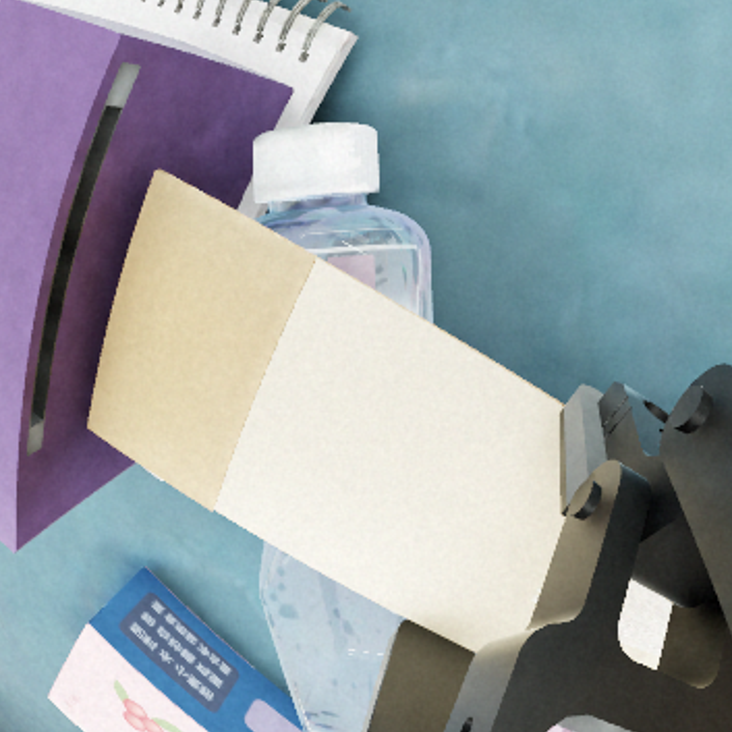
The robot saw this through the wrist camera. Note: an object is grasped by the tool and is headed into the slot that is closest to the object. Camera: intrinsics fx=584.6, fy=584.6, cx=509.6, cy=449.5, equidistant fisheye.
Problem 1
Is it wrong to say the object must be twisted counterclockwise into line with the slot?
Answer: Yes
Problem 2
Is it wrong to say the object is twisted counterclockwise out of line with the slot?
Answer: No
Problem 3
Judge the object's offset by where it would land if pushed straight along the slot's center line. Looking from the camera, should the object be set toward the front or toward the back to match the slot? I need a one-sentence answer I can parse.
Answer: It should be set toward the front.
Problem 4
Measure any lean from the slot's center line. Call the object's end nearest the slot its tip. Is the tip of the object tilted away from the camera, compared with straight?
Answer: No
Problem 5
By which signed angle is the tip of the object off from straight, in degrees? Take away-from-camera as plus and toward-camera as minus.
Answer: -5°
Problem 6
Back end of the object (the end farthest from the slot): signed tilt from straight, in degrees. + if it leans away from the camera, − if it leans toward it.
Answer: 5°
